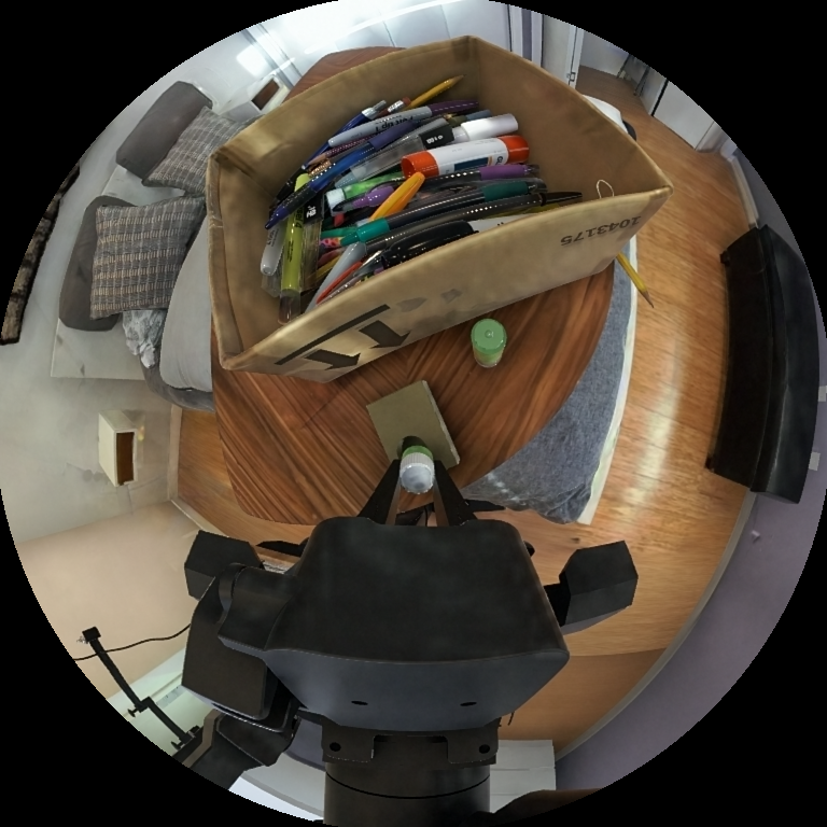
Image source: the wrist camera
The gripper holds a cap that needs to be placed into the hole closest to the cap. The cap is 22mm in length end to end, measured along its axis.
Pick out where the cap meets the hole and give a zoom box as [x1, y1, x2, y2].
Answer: [360, 400, 470, 510]
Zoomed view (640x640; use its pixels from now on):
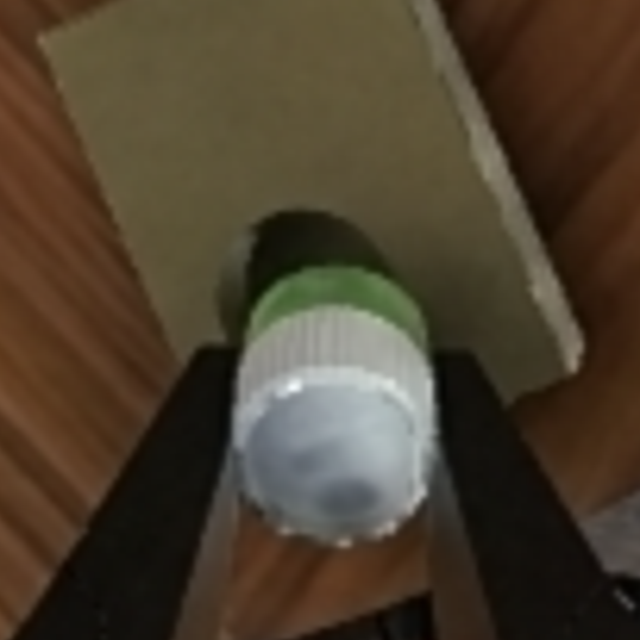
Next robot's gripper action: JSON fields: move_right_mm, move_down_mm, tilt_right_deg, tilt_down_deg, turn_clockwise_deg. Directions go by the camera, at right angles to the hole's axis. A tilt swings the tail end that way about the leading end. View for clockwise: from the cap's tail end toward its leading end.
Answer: {"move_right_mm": -6.4, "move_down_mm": -1.8, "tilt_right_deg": -10, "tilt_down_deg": -20, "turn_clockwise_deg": 0}
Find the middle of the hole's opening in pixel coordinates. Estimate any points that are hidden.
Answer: (305, 302)
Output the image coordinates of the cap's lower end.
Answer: (337, 345)
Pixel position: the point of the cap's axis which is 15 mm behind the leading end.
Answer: (336, 428)
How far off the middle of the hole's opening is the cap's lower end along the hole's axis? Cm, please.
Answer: Can't tell exactly from this far: roughly 0.90 to 2.90 cm. A closer look would help.
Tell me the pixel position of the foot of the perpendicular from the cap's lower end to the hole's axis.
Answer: (276, 325)
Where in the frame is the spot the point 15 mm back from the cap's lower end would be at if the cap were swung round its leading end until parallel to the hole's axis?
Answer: (305, 376)
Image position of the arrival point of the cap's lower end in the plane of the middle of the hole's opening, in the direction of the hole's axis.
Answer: (362, 320)
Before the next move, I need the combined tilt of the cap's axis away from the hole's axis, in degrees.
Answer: 23.2
